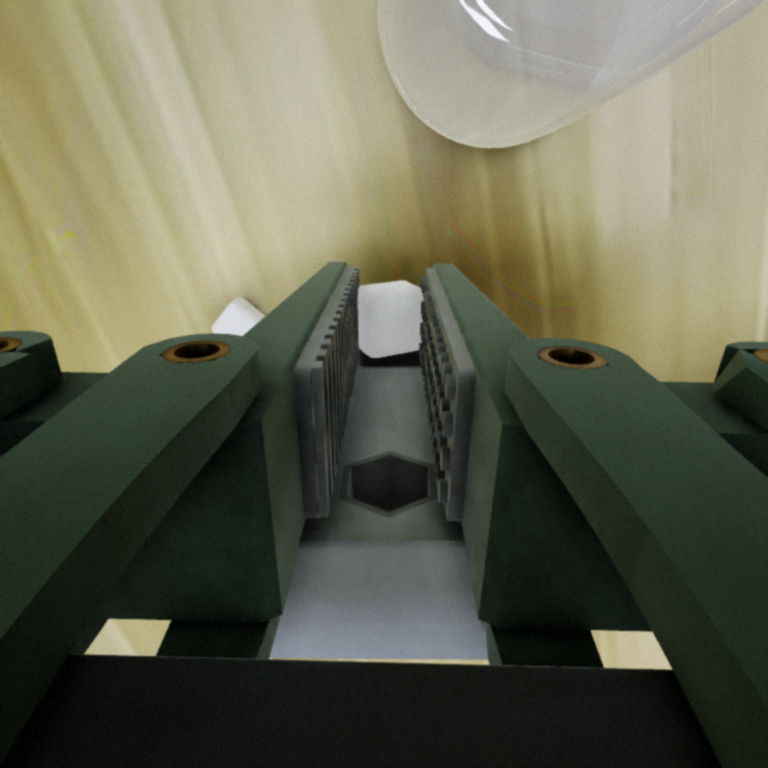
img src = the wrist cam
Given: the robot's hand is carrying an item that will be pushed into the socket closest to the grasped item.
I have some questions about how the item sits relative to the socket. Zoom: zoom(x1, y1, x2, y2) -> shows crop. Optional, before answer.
zoom(320, 270, 460, 410)
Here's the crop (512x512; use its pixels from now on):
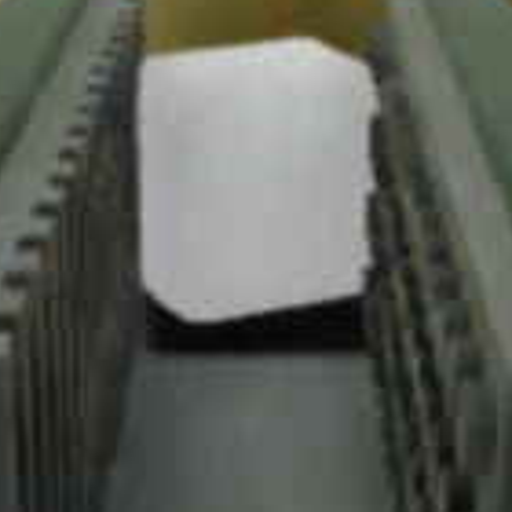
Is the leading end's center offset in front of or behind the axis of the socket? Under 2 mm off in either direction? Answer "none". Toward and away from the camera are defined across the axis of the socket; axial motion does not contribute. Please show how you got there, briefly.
Leading end at x=254, y=289, socket at x=264, y=312
Gap along the axis ≈ 3.0 mm
Pushed straight in, it lands at x=254, y=329
Its miss has a component of 16.9 px toward the viewer
Scale that way ≈ 5.23 px/mm
Offset = 16.9 / 5.23 = 3.2 mm
So: in front
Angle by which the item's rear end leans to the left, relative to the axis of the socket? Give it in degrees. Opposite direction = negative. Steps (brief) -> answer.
Leading end at x=254, y=289
10 mm back along its center line: x=249, y=150
If it were straight, that would be at x=251, y=150
The difference has a component of 1.7 px to the left
At about 14.84 px/mm, that's 1.7 / 14.84 = 0.1 mm
Its rear end leans asin(0.1 / 10) = 1° that way, so its leading end points to the right
So: 1
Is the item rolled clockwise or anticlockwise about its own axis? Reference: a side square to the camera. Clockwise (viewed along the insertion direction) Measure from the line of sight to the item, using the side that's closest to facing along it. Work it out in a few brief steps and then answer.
Across its leading end, its midline runs from x=148, y=308 to x=355, y=270
Square to the camera, that would run from x=141, y=293 to x=366, y=285
So it's rolled about 23° anticlockwise
So: anticlockwise
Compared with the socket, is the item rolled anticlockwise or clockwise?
anticlockwise
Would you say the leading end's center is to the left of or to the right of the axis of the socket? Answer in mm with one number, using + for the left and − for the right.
0.7
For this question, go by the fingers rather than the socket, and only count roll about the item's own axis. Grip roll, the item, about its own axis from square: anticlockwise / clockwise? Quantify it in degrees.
anticlockwise, 24°
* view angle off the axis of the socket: 68°
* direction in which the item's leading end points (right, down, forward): [0.04, 0.91, 0.42]
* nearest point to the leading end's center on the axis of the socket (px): x=263, y=272
